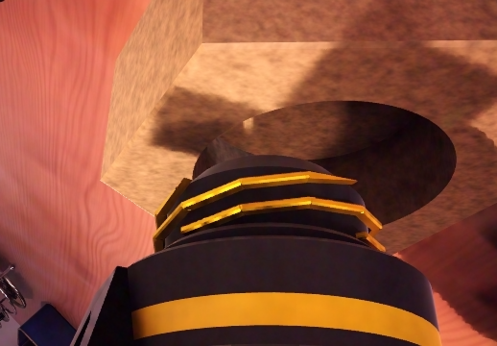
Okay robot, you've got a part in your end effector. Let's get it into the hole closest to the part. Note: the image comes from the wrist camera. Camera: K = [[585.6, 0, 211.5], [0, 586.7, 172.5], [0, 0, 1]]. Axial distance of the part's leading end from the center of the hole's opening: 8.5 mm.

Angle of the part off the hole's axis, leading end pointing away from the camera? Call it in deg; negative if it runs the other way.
-0.7

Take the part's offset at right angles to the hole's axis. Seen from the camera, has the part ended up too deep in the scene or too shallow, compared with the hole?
Too shallow

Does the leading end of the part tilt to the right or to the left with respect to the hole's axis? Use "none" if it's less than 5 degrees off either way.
none

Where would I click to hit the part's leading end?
x=264, y=194

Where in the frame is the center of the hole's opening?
x=320, y=181

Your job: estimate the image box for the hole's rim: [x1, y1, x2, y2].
[192, 100, 456, 237]

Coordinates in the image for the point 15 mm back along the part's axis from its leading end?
x=266, y=271

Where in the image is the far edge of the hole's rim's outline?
x=320, y=236

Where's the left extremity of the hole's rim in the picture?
x=194, y=190

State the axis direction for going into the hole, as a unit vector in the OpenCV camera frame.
[0.01, -0.85, 0.53]

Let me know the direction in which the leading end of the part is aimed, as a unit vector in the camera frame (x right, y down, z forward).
[0.03, -0.86, 0.51]

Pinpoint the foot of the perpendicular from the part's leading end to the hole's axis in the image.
x=324, y=218

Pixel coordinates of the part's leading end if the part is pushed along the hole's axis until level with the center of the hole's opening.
x=262, y=155
